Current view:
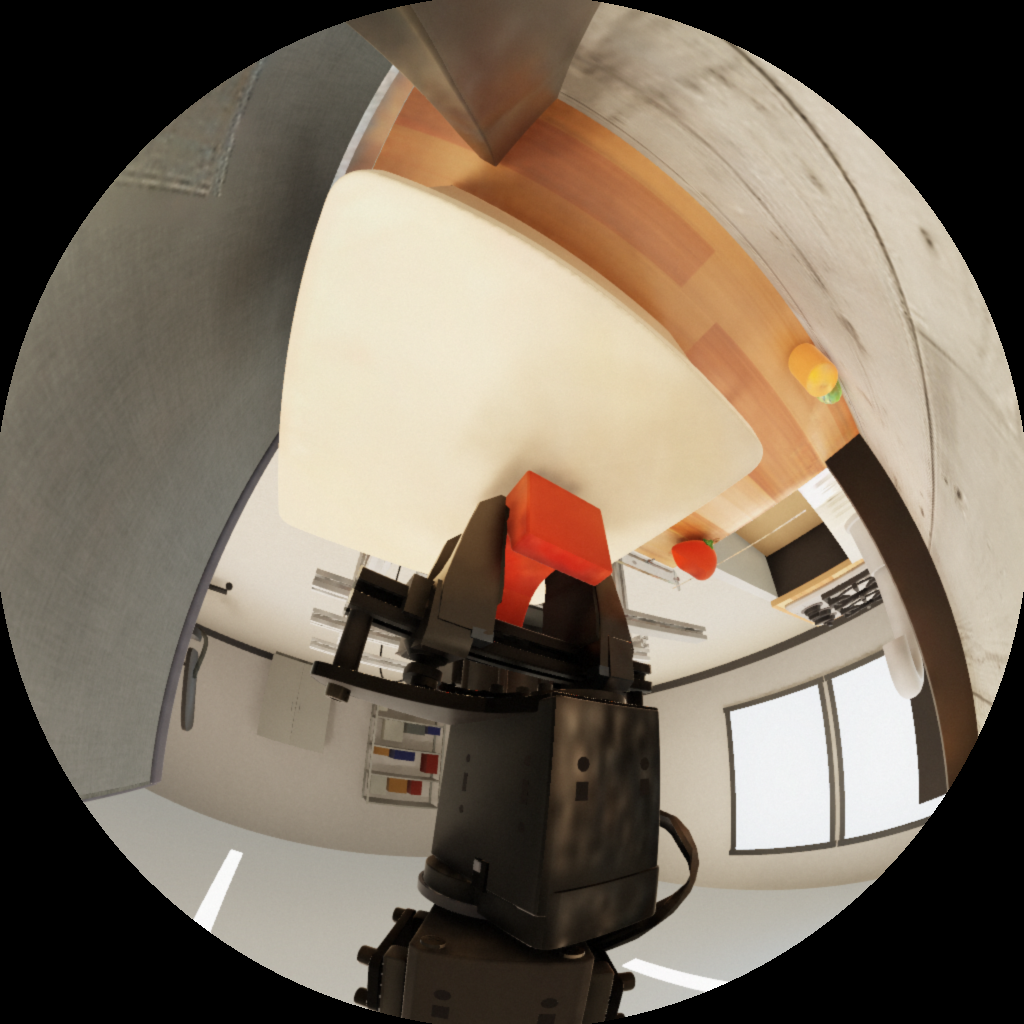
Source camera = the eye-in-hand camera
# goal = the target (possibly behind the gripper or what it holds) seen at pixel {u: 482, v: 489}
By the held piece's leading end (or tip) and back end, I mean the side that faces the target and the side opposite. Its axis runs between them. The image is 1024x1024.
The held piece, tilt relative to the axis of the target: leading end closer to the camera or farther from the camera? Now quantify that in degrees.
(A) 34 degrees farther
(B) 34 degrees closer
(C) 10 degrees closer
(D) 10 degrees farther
D
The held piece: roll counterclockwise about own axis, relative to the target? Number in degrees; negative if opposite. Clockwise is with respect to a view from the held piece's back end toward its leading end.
0
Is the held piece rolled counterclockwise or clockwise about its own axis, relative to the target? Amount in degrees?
0 degrees
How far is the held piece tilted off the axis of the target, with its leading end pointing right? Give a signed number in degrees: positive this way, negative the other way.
+1
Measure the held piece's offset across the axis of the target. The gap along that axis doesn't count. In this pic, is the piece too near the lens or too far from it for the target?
Too far
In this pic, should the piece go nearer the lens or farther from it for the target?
Nearer
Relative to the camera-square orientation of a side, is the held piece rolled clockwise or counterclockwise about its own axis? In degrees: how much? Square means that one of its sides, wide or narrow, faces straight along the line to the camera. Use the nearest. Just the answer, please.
31 degrees clockwise
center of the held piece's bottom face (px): (517, 541)
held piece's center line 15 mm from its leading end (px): (516, 573)
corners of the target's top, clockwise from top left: (339, 160), (776, 457), (537, 607), (273, 520)
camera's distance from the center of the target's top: 12.4 cm
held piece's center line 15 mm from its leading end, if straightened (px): (516, 577)
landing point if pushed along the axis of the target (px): (517, 521)
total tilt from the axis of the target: 10 degrees
